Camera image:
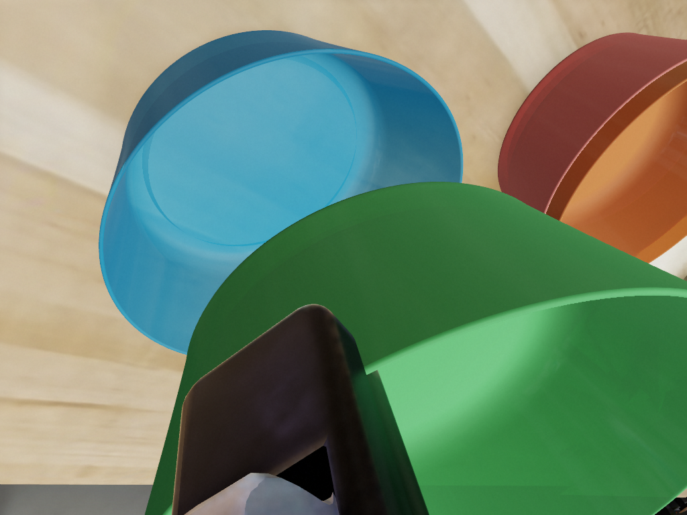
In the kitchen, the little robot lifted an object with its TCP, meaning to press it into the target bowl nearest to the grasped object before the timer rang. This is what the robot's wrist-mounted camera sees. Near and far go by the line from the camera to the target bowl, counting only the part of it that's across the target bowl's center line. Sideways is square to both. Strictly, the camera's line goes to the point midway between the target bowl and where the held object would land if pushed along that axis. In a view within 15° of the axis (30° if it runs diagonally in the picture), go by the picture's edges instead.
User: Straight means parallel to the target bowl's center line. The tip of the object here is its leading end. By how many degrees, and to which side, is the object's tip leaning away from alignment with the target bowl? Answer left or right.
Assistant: 6 degrees, right

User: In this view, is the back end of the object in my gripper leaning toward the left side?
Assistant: Yes

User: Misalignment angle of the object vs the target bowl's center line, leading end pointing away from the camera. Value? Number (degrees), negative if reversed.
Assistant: 7

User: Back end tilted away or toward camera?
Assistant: toward

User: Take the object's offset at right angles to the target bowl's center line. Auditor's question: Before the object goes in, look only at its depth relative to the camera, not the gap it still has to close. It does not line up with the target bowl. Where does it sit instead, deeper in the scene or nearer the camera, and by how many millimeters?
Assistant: Nearer the camera, 3 mm

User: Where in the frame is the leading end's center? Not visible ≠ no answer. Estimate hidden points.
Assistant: x=384, y=343

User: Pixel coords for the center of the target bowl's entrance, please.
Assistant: x=302, y=235

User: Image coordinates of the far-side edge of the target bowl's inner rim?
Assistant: x=356, y=321

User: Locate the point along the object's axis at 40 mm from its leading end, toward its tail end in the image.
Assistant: x=452, y=492

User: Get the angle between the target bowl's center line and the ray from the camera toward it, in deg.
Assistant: 45 deg

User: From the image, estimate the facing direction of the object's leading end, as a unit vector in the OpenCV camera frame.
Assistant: [-0.28, -0.62, 0.74]

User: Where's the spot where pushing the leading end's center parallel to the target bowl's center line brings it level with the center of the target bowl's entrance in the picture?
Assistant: x=309, y=222

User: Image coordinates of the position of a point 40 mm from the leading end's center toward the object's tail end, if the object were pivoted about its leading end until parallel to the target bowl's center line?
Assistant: x=474, y=489
